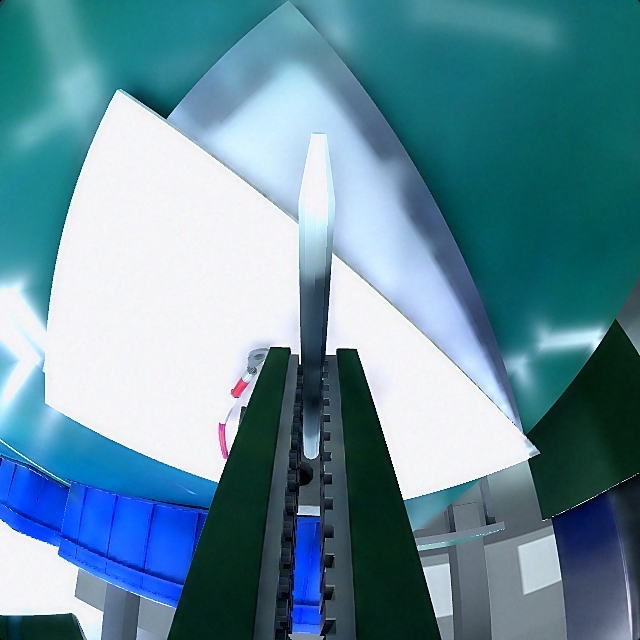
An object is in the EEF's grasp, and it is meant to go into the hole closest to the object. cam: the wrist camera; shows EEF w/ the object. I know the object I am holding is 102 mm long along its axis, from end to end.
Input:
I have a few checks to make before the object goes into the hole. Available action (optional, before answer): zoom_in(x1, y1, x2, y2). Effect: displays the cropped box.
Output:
zoom_in(240, 400, 350, 510)
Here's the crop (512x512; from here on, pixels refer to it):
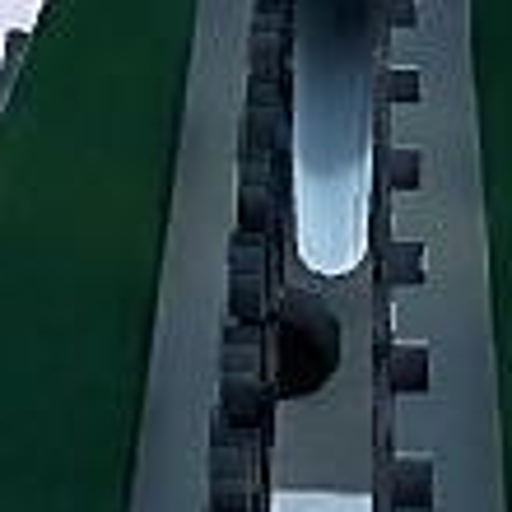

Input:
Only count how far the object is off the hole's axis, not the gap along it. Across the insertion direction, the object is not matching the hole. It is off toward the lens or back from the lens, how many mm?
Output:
Back from the lens, 4.2 mm.

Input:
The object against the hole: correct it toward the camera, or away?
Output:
toward the camera

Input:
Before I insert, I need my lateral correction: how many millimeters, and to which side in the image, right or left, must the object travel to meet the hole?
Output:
1.6 mm, left
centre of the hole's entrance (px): x=277, y=340
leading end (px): x=331, y=248
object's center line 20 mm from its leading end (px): x=333, y=141
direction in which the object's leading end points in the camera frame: [-0.03, 0.72, 0.69]
